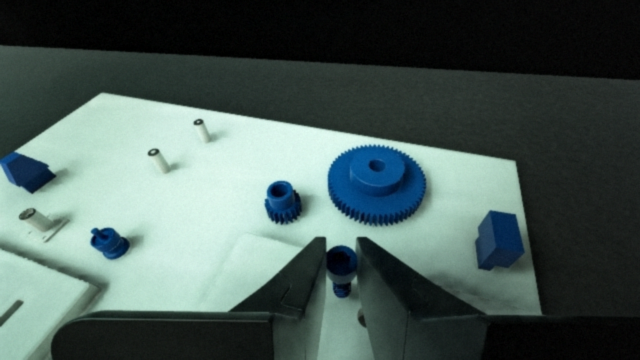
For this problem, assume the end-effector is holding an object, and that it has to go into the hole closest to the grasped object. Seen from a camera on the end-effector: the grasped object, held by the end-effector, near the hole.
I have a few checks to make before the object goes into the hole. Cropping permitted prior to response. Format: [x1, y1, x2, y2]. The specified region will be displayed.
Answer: [280, 240, 390, 350]
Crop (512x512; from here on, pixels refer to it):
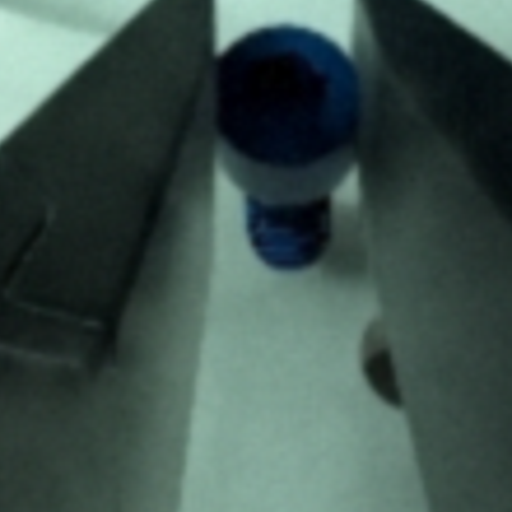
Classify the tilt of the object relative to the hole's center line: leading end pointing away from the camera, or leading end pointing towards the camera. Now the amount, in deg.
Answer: towards, 2 degrees
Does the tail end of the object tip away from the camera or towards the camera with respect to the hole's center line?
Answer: away
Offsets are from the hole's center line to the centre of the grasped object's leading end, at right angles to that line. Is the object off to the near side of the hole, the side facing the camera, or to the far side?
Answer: far
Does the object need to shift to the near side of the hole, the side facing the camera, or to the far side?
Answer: near
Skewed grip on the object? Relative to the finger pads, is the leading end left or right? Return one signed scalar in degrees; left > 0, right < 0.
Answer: -4
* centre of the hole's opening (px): x=410, y=356
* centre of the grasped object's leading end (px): x=288, y=229
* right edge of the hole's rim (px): x=459, y=366
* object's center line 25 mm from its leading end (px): x=285, y=107
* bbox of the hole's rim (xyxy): [361, 305, 458, 408]
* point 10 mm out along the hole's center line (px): x=418, y=323
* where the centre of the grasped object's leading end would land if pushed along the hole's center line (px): x=288, y=254
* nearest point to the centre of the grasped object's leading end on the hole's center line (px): x=415, y=334
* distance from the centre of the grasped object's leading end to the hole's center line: 1.45 cm
